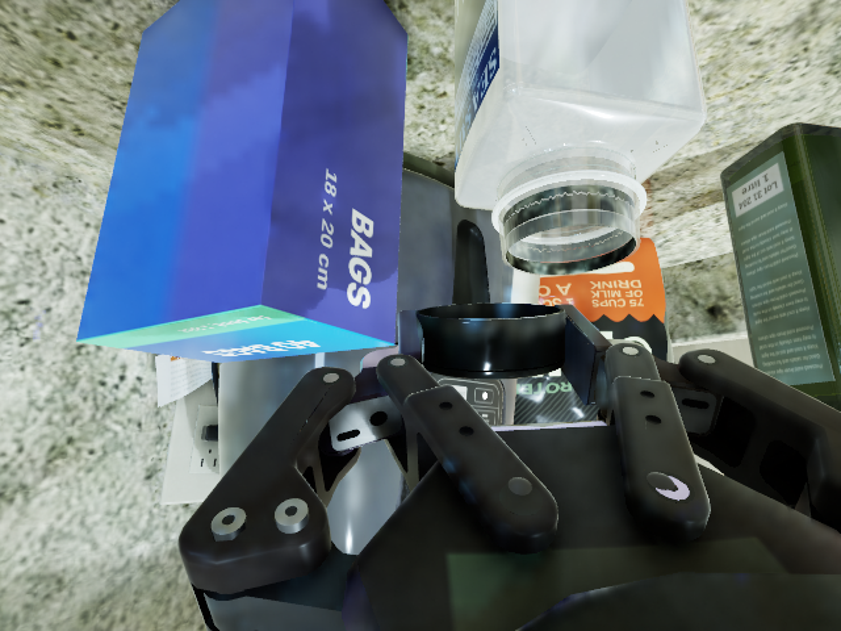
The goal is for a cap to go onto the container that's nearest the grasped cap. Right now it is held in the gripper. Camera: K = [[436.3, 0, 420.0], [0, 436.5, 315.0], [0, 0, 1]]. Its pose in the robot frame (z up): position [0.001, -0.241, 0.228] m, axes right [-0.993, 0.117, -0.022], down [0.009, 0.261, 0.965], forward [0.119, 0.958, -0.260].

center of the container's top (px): (568, 253)
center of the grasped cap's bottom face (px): (487, 310)
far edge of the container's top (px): (564, 275)
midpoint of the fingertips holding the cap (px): (484, 327)
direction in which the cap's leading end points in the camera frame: [-0.03, -0.99, -0.12]
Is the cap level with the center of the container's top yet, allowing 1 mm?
no
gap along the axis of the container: 21.5 mm
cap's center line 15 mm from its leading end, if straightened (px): (488, 349)
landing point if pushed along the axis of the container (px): (486, 256)
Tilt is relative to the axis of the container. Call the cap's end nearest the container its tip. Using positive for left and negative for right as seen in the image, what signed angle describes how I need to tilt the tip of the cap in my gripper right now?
2°
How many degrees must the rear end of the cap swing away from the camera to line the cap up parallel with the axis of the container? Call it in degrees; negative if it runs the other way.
-22
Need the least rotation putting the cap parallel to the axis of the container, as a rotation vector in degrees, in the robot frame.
[22, 1, 0]
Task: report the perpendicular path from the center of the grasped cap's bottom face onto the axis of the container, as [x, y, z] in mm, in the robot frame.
[-30.1, -0.6, 0.0]
